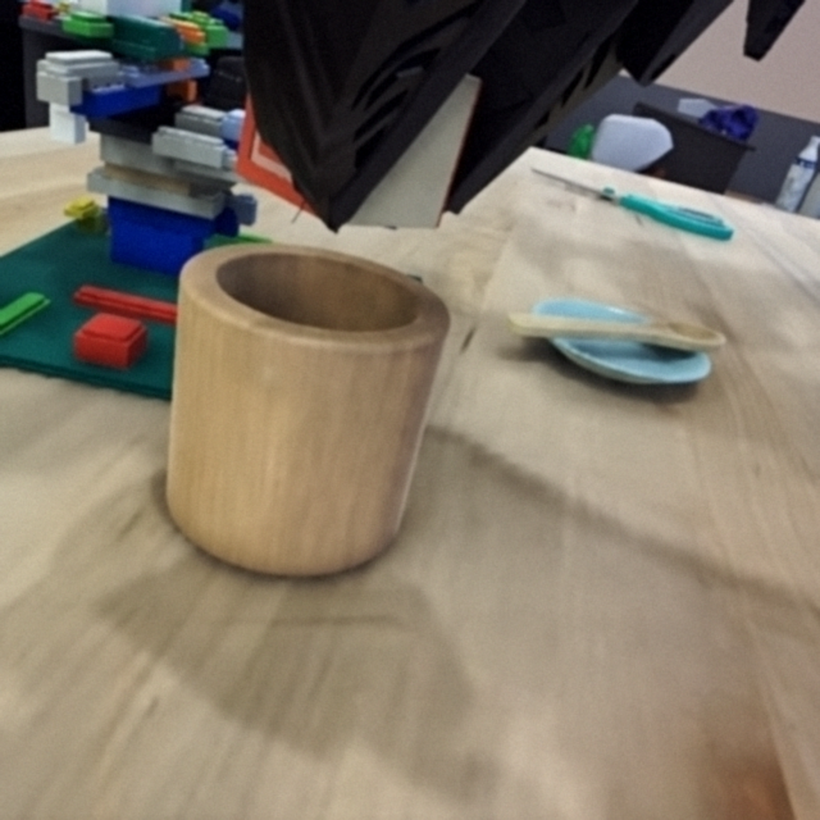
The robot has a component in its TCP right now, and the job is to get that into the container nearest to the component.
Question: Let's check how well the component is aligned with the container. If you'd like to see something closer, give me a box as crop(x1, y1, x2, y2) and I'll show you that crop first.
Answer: crop(110, 130, 510, 530)
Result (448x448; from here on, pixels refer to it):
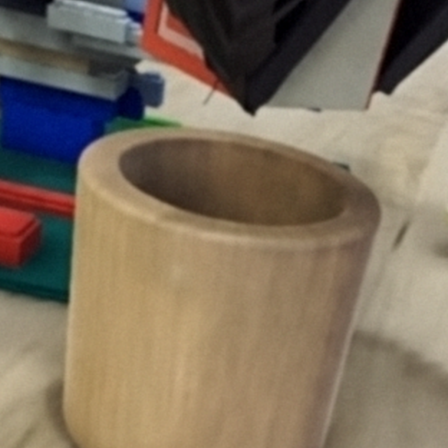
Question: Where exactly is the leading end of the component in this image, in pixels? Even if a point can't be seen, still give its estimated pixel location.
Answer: (256, 81)
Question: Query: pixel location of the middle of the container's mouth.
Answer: (236, 176)
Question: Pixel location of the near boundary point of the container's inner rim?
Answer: (229, 220)
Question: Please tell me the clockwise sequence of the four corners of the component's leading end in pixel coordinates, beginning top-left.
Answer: (138, 48), (263, 60), (367, 111), (246, 107)
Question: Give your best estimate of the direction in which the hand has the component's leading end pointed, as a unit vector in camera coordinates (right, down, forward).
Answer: [-0.28, 0.86, 0.43]
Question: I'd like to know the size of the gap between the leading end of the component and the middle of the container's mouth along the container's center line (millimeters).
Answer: 20
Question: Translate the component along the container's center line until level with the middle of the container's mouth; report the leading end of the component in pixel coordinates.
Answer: (239, 183)
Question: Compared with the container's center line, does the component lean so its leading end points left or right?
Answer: left
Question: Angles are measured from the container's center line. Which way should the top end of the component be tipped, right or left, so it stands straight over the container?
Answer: It should be tipped left.
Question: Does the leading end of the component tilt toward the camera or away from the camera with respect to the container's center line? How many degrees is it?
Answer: 1.6 deg toward
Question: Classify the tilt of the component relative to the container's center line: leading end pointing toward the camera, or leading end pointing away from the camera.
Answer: toward
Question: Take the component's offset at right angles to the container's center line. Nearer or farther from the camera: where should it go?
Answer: farther
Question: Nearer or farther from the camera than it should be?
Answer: nearer
